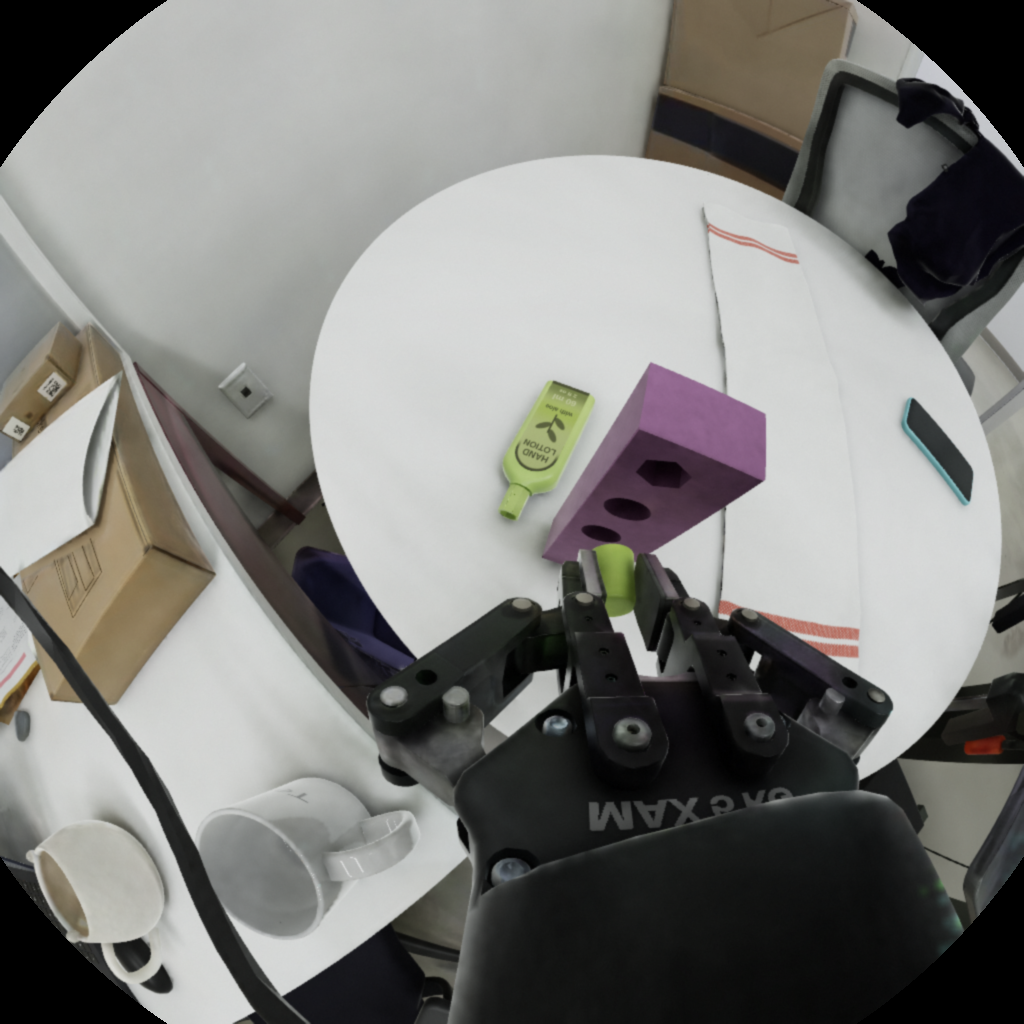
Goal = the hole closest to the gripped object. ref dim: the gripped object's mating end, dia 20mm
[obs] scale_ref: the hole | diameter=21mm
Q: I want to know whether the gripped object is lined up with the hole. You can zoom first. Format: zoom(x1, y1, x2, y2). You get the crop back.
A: zoom(510, 480, 670, 640)
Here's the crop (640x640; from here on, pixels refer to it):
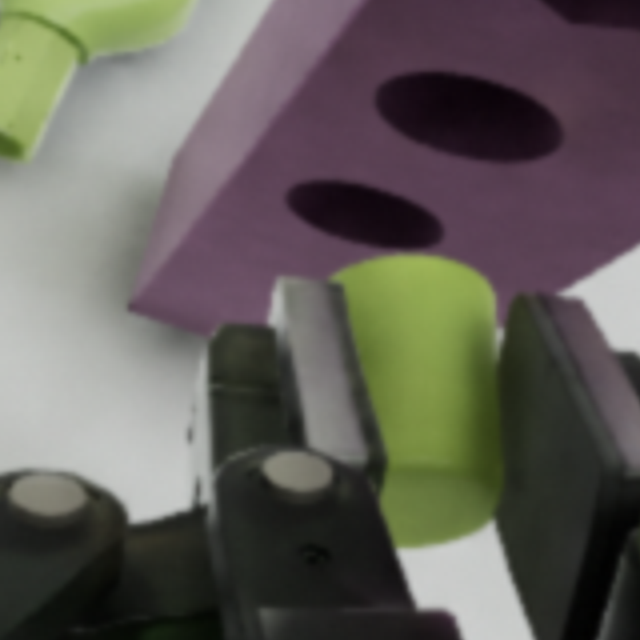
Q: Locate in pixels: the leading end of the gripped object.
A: [402, 304]
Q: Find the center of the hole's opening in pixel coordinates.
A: [468, 119]
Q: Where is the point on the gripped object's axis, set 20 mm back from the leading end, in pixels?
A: [412, 475]
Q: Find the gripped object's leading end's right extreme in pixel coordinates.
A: [493, 305]
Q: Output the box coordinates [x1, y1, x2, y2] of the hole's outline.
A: [374, 72, 563, 162]
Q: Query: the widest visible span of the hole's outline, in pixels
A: 193 px
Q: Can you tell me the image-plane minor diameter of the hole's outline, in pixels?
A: 80 px
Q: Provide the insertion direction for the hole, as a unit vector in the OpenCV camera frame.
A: [0.30, -0.89, 0.34]
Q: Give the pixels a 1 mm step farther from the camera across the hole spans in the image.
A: 3.9
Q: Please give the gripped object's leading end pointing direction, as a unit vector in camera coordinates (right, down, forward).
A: [0.07, -0.78, 0.62]
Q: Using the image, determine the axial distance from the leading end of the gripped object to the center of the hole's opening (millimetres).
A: 20.7 mm
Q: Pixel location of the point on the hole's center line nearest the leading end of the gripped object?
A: [427, 298]
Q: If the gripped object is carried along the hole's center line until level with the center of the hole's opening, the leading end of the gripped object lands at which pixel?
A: [443, 128]
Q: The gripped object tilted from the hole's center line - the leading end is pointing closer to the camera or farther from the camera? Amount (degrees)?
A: Farther, 15 degrees
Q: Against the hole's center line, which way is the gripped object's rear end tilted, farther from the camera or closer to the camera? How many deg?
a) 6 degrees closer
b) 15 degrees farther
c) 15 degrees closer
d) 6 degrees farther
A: c
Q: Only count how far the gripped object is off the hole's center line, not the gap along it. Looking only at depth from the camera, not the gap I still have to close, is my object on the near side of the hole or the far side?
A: It's on the far side.
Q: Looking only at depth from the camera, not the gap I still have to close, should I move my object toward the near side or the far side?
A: Toward the near side.
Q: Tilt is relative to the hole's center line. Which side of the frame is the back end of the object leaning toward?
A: Right
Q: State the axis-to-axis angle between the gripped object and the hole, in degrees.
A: 21 degrees
